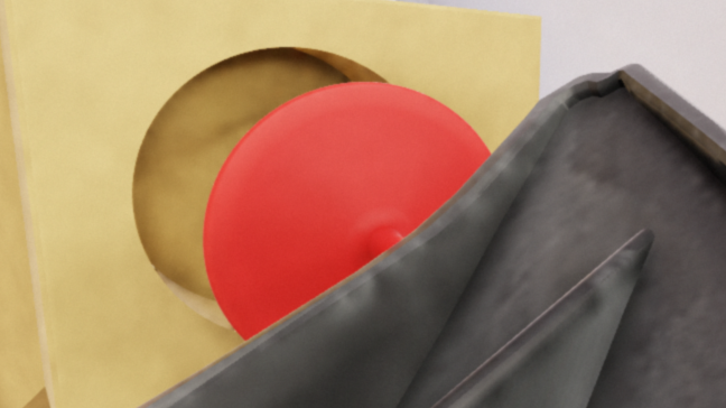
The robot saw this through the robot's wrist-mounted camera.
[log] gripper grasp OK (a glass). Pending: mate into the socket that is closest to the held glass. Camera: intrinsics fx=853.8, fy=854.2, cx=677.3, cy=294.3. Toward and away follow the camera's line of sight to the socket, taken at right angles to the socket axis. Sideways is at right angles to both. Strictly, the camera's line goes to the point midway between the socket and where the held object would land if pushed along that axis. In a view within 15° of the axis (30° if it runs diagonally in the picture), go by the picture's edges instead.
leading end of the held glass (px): [369, 236]
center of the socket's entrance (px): [304, 199]
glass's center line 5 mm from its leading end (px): [377, 241]
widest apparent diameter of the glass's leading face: 308 px
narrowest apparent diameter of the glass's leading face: 291 px
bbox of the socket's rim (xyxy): [133, 47, 443, 339]
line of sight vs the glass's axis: 24 degrees
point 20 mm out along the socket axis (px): [329, 213]
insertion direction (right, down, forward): [-0.63, -0.25, 0.74]

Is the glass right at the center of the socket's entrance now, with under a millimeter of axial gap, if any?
no
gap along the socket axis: 24.6 mm
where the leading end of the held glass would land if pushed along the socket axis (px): [336, 218]

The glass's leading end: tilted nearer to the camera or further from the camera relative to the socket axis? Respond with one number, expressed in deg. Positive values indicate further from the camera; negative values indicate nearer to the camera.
-1

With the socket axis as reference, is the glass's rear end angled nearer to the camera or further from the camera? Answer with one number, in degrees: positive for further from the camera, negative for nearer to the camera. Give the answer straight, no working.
1

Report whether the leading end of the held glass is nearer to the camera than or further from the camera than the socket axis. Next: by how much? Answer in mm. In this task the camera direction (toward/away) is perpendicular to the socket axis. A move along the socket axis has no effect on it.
further, 9.8 mm
